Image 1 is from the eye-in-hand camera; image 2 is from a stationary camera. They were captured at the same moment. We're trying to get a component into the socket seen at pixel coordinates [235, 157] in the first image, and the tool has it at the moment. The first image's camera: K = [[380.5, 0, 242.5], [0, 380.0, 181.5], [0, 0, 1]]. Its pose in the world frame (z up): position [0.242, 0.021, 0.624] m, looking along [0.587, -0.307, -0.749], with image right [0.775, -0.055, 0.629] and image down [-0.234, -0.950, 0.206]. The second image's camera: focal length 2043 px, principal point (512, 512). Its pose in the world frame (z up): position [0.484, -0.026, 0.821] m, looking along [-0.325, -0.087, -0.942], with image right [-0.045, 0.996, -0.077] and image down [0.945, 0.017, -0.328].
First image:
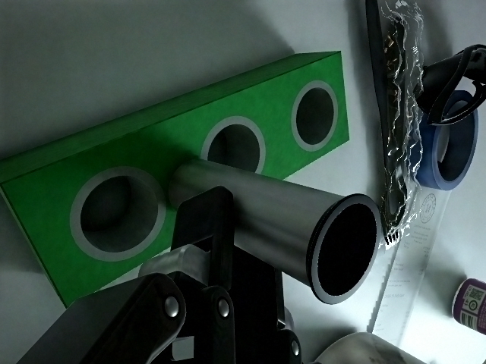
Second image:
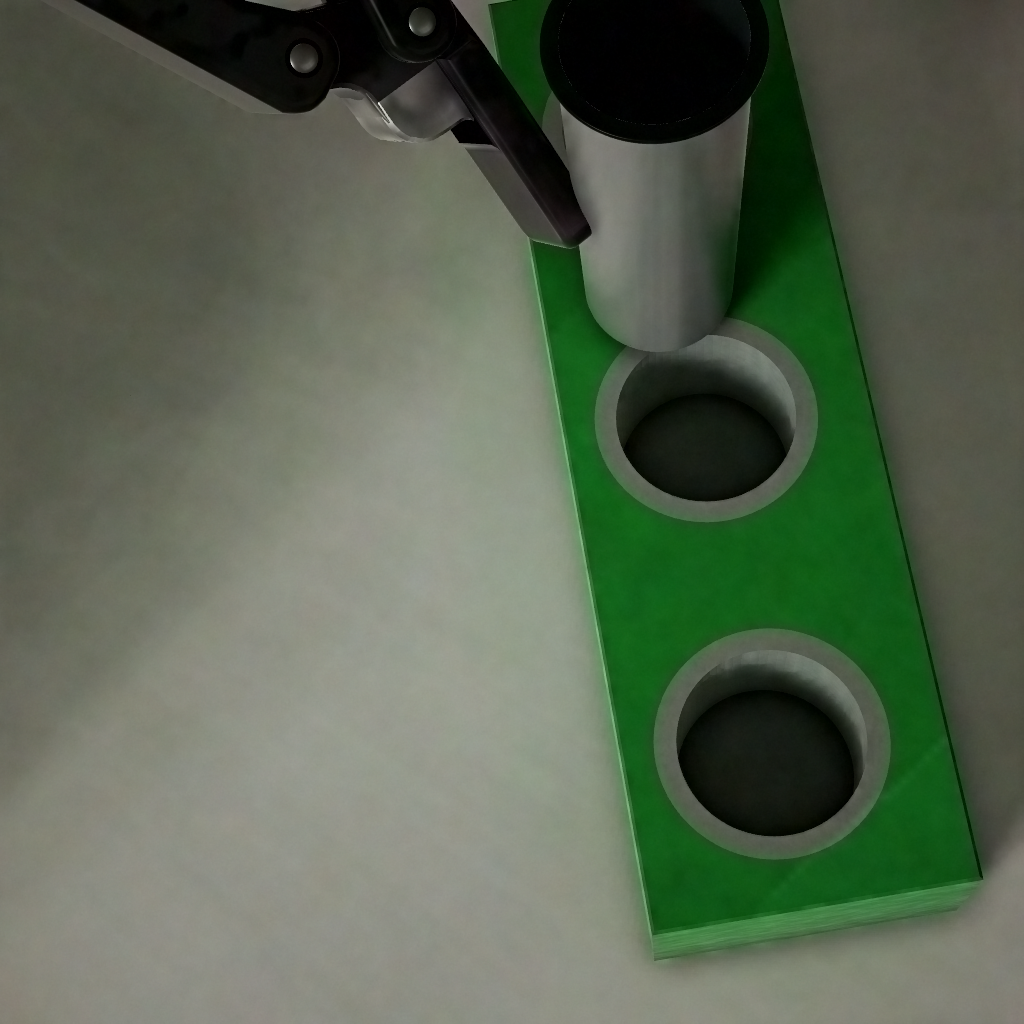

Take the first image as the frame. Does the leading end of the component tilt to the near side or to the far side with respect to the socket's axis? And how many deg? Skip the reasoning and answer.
0°
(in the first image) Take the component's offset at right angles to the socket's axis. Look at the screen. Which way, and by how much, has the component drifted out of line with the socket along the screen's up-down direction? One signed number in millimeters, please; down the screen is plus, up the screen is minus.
+19.2 mm
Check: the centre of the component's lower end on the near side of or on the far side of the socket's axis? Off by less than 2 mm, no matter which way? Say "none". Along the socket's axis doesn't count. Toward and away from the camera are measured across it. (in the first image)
Near side
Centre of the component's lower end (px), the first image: (194, 187)
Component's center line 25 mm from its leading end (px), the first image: (228, 201)
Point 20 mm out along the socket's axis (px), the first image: (263, 164)
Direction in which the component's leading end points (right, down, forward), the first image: [-0.63, -0.20, 0.75]
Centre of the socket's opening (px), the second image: (705, 416)
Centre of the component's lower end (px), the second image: (658, 285)
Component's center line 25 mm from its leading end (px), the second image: (657, 222)
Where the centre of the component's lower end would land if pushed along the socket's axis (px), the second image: (658, 289)
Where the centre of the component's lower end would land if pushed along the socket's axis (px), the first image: (192, 187)
